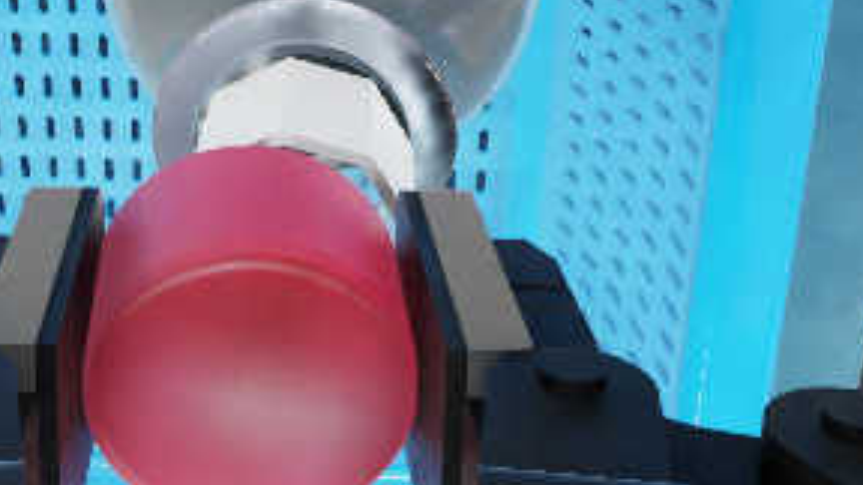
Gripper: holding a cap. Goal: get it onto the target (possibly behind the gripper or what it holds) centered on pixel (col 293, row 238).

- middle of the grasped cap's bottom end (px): (247, 281)
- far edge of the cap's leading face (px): (234, 408)
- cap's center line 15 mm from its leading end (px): (249, 363)
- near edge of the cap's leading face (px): (260, 145)
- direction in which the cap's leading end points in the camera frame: [-0.01, -0.37, 0.93]
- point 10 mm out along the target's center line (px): (288, 293)
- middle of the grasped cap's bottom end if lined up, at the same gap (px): (291, 262)

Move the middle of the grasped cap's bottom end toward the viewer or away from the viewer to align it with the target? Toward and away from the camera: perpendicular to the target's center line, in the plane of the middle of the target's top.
toward

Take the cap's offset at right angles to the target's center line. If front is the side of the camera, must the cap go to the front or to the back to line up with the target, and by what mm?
To the front, 2.7 mm.

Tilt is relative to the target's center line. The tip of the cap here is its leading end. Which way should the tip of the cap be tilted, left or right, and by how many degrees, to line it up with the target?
Right, 5 degrees

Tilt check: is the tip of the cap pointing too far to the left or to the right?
left

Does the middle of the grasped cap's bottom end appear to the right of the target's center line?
no

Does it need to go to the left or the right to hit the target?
right

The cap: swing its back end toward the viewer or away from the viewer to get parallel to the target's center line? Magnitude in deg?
away, 3°

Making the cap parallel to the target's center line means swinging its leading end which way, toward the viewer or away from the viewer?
toward
